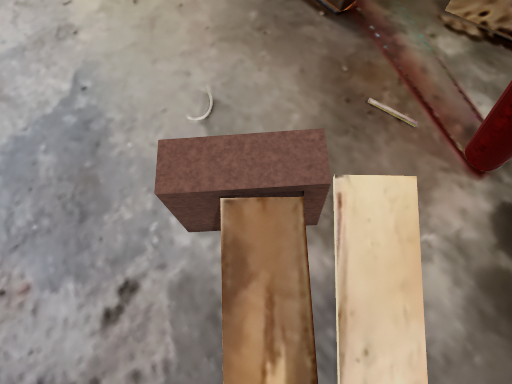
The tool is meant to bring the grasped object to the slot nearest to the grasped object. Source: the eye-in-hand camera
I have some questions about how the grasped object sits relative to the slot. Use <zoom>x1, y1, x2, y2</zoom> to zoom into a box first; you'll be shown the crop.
<zoom>130, 84, 430, 384</zoom>
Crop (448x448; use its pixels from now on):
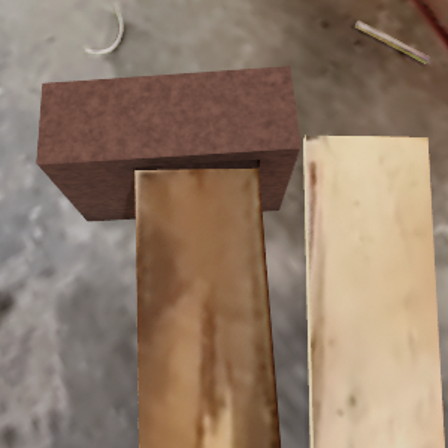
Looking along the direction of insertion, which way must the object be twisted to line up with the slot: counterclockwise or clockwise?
counterclockwise
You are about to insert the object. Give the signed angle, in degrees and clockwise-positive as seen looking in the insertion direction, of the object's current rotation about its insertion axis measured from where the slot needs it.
+2.9°
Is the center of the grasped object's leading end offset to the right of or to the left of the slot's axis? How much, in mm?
0.0 mm
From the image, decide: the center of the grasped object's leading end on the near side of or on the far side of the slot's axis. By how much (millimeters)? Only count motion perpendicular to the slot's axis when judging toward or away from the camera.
Far side, 2.0 mm
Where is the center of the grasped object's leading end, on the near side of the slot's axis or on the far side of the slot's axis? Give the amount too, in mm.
Far side, 2.0 mm
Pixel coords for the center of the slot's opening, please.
(196, 167)
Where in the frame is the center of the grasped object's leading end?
(196, 171)
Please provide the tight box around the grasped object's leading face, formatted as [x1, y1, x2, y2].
[134, 165, 258, 177]
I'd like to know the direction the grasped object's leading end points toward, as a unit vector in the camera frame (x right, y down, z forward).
[-0.04, -0.92, 0.38]
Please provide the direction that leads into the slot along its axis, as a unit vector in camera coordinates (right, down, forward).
[-0.04, -0.92, 0.38]
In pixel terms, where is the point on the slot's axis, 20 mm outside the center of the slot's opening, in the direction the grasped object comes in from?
(199, 221)
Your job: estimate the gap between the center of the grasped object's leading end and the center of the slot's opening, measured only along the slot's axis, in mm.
0.6 mm
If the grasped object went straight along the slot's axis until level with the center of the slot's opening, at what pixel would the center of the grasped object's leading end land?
(196, 169)
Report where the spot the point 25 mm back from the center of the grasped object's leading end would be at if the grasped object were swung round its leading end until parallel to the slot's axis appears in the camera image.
(200, 238)
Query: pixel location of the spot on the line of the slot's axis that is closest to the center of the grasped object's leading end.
(196, 169)
